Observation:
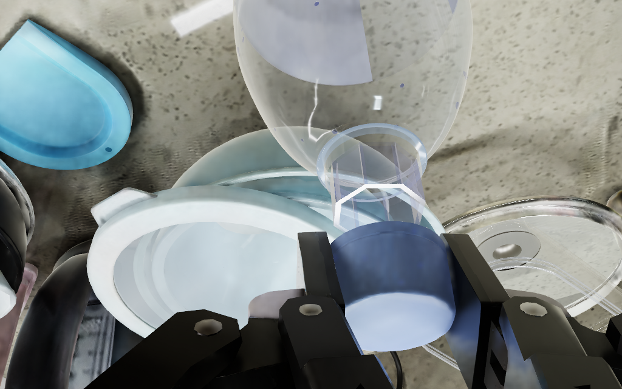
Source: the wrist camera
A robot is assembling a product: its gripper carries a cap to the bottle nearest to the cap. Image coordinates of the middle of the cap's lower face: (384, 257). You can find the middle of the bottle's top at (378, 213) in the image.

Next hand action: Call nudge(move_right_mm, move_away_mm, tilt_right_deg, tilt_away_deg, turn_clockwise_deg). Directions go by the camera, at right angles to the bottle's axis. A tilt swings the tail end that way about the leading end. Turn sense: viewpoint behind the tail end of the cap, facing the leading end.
nudge(0.2, 0.0, 1, -1, 0)
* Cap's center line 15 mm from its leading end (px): (390, 310)
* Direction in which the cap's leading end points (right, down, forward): [-0.03, -0.77, 0.63]
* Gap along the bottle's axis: 14 mm
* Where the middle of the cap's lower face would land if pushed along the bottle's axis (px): (378, 213)
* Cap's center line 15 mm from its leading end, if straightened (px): (392, 309)
